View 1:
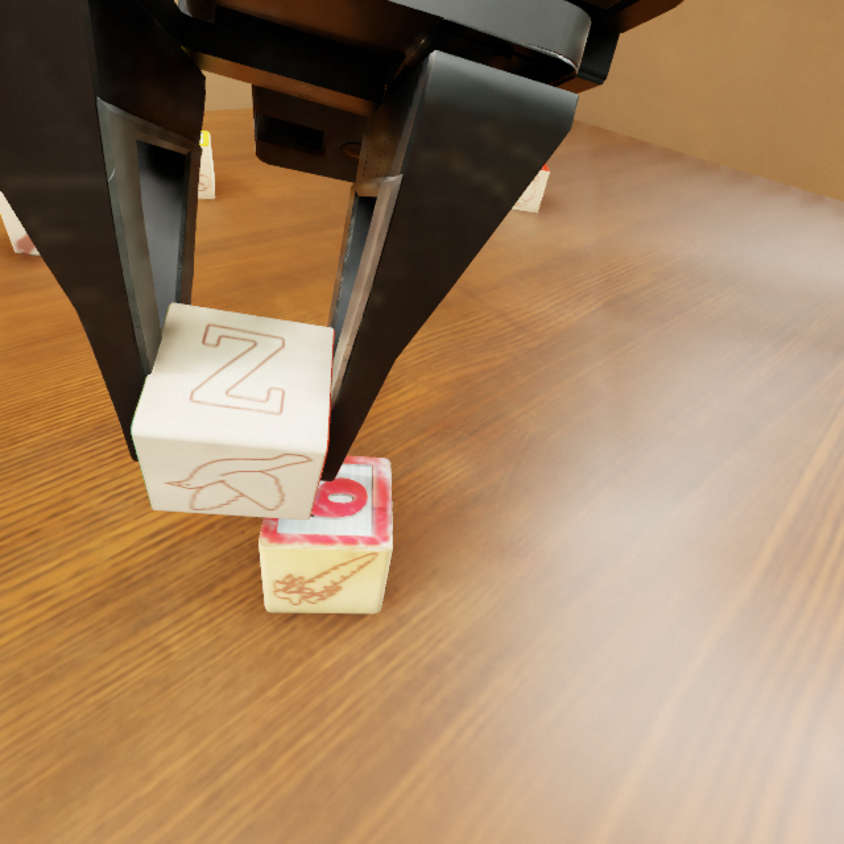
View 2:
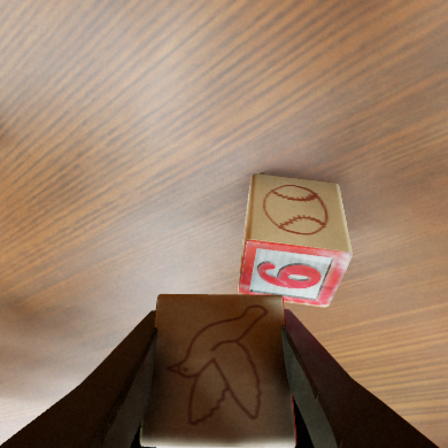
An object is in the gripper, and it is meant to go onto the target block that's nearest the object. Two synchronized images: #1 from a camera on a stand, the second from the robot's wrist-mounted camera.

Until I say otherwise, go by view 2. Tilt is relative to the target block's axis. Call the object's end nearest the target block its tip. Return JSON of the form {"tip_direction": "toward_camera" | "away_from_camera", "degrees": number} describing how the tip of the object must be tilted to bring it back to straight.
{"tip_direction": "away_from_camera", "degrees": 13}
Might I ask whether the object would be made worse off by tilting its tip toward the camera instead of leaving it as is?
Yes
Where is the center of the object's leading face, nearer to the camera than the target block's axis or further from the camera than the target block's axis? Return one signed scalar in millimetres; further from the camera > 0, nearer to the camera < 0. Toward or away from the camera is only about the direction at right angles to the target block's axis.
-1.0
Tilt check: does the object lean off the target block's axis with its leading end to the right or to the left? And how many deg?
Left, 6 deg
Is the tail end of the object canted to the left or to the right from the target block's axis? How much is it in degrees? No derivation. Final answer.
Right, 6 deg
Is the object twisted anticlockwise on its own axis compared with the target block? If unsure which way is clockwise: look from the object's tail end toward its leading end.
Yes
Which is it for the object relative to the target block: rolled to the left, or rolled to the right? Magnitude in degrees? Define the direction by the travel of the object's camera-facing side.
Left, 2 deg
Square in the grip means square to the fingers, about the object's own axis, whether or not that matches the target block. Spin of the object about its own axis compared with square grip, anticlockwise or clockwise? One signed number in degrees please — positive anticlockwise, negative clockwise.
0
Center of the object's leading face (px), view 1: [243, 456]
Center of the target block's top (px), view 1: [330, 497]
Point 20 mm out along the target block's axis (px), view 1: [333, 437]
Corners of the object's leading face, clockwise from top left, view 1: [182, 394], [317, 410], [309, 523], [151, 513]
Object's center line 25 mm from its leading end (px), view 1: [245, 385]
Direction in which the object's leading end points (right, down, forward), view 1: [-0.27, 0.57, 0.77]
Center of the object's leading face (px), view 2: [220, 310]
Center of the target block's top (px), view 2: [290, 276]
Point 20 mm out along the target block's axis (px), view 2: [292, 344]
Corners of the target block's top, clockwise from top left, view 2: [244, 239], [355, 253], [328, 308], [236, 296]
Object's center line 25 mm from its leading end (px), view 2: [219, 421]
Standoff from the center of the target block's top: 13.2 mm
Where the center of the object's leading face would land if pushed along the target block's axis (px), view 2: [226, 269]
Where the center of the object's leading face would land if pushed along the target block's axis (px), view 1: [247, 495]
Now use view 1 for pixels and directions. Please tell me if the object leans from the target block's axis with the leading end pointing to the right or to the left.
Left
